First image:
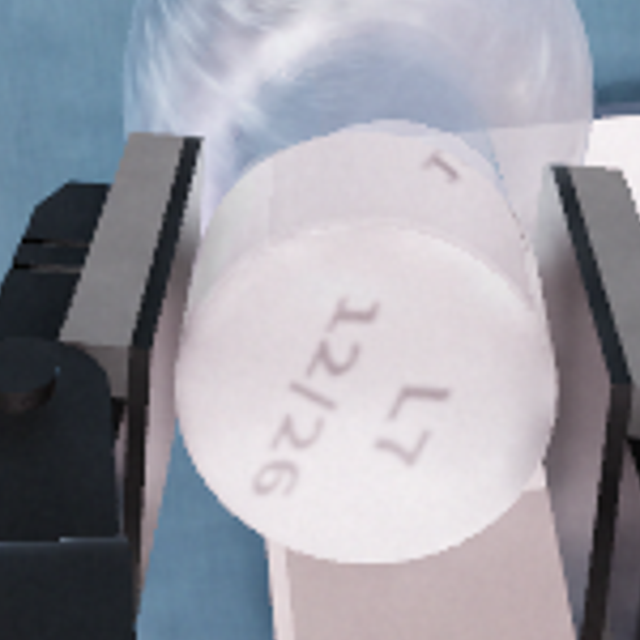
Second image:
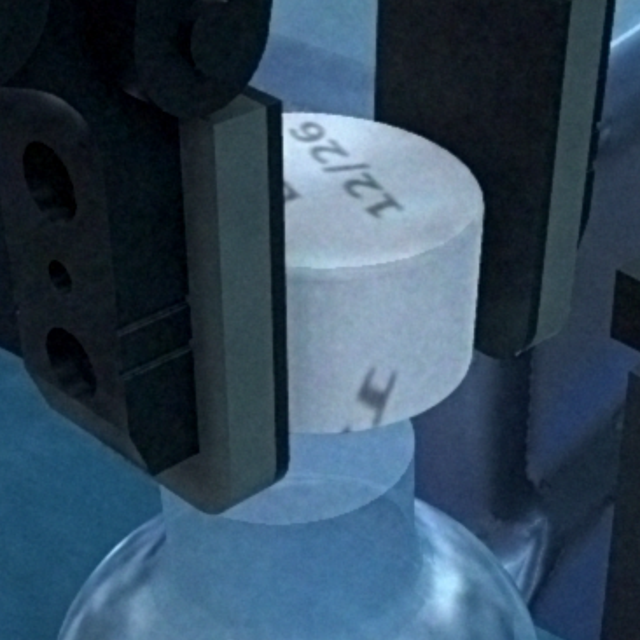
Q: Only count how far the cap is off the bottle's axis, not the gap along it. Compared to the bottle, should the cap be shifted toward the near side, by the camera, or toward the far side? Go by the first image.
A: Toward the far side, 1 mm.
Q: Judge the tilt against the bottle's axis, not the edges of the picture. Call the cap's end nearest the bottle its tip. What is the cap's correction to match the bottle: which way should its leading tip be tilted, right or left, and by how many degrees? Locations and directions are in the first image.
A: Left, 4 degrees
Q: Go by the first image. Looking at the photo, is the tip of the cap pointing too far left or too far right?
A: It's pointing too far right.
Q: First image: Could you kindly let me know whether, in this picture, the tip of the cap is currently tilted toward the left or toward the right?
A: The tip is tilted toward the right.
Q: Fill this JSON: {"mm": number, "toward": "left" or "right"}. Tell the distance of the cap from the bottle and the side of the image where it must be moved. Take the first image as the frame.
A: {"mm": 3, "toward": "right"}
